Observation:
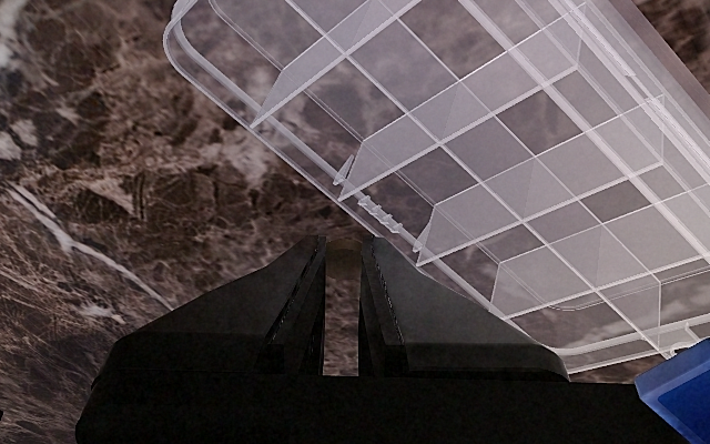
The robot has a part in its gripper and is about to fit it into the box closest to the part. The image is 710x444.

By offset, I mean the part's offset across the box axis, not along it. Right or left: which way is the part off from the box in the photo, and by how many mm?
Left, 14.2 mm

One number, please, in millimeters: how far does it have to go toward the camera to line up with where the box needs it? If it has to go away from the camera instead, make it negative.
+17.9 mm

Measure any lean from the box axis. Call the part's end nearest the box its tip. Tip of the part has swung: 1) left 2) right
1

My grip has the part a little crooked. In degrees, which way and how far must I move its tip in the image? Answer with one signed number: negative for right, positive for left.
-15°
